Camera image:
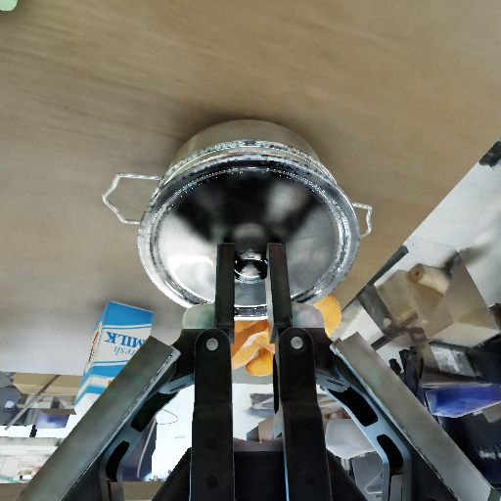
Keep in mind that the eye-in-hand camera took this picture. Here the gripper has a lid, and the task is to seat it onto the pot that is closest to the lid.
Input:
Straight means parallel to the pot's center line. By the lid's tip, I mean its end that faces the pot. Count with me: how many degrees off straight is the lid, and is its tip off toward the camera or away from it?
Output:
7.7 degrees, away from the camera.
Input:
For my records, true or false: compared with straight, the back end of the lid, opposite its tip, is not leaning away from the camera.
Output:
True
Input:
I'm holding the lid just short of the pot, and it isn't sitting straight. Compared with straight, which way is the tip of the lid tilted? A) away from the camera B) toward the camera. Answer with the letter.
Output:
A
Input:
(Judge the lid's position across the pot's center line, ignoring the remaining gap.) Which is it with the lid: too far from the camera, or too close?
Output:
Too close to the camera, 10.3 mm.
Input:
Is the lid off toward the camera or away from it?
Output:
toward
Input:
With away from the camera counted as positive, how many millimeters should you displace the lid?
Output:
10.3 mm
